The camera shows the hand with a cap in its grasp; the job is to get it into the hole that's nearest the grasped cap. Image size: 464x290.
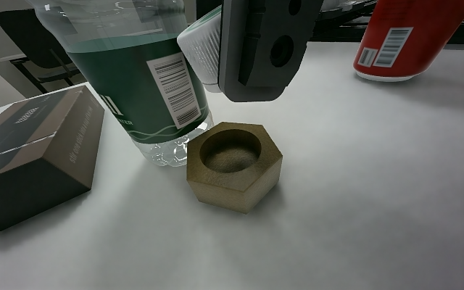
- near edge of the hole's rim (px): [232, 172]
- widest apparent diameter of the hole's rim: 62 px
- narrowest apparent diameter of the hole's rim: 43 px
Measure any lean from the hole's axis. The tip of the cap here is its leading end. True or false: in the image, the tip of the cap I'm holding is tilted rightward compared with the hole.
True
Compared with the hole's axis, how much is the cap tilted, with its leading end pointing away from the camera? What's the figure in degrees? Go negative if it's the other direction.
5
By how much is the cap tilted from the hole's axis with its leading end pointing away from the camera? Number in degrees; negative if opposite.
5
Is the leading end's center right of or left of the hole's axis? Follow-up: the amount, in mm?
right, 8 mm
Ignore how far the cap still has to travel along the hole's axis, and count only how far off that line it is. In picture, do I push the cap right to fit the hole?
No
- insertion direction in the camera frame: [0.12, 0.73, 0.67]
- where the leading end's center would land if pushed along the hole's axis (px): [242, 138]
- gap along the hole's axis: 38 mm
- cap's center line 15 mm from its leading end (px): [219, 29]
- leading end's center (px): [236, 70]
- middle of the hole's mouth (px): [230, 147]
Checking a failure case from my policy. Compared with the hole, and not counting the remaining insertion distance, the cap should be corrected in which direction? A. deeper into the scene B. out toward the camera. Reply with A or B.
B
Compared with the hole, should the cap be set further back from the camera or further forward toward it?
Further forward
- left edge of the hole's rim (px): [199, 151]
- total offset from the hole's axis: 10 mm
